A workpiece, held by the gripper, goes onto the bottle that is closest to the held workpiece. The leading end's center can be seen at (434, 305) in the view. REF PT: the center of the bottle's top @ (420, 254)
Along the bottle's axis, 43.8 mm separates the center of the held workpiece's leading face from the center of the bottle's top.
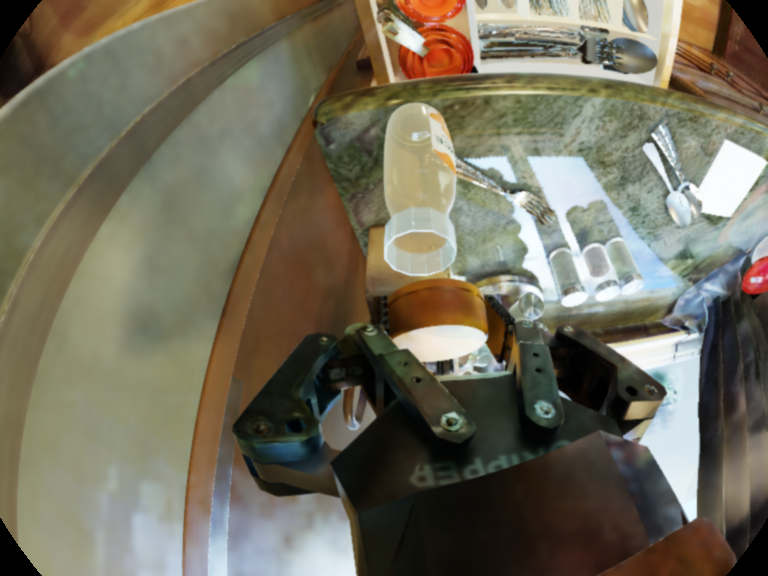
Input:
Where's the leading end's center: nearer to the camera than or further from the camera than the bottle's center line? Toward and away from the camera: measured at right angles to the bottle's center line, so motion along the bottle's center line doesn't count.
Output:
Nearer
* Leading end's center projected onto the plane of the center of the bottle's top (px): (430, 243)
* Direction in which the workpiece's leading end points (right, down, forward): [-0.01, -0.84, 0.54]
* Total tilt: 3°
